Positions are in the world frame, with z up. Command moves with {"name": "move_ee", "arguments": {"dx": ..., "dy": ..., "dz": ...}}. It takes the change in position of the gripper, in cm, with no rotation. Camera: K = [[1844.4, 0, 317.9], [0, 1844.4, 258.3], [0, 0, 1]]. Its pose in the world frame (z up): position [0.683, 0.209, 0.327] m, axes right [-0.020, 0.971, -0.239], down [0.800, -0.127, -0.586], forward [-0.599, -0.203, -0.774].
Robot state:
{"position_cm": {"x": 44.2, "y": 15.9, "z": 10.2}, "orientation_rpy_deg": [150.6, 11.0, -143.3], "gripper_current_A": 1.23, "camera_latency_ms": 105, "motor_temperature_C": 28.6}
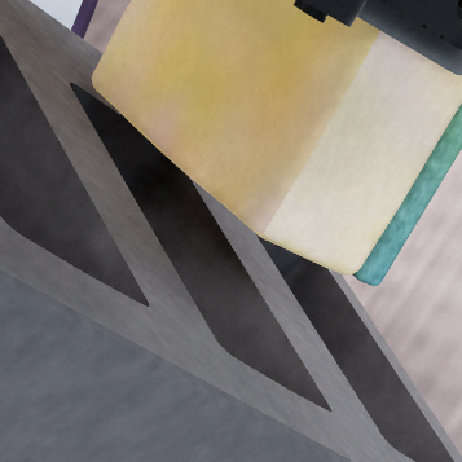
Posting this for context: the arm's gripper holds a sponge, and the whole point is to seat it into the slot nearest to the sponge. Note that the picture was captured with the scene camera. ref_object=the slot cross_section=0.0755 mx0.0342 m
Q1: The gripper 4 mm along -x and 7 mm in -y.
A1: {"name": "move_ee", "arguments": {"dx": -0.4, "dy": -0.7, "dz": 0.0}}
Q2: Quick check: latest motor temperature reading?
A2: 28.6 C
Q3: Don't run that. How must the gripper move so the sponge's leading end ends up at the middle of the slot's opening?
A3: {"name": "move_ee", "arguments": {"dx": 0.8, "dy": -0.6, "dz": -0.5}}
